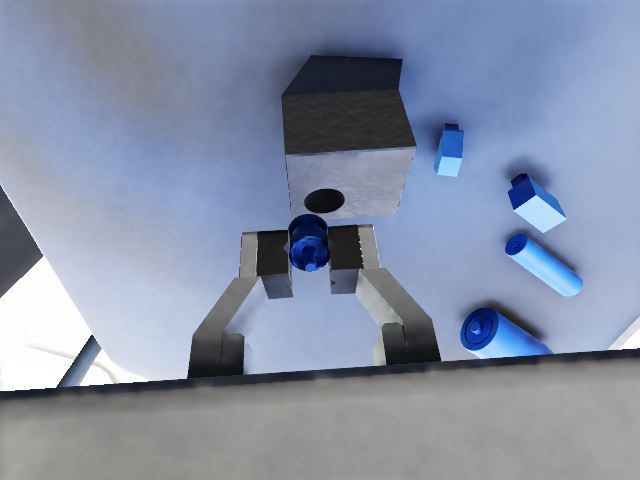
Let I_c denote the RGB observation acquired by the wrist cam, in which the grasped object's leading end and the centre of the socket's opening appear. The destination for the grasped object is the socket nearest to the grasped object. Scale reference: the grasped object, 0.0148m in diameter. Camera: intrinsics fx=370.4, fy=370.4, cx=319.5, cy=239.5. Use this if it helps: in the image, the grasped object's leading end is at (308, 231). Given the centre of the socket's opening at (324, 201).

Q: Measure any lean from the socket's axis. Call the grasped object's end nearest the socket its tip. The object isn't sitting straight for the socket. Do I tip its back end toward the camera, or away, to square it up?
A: Away
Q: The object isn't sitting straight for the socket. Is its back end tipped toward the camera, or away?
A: Toward
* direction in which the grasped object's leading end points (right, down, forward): [-0.05, -0.51, 0.86]
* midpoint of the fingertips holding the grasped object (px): (308, 234)
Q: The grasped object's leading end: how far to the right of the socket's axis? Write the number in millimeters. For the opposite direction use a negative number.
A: -7.3
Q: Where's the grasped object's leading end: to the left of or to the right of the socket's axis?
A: left
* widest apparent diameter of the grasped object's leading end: 41 px
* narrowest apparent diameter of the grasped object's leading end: 35 px
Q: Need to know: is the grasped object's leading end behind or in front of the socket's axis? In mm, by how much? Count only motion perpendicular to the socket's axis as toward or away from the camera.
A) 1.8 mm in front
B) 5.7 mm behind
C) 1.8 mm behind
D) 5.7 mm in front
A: D
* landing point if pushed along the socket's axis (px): (304, 194)
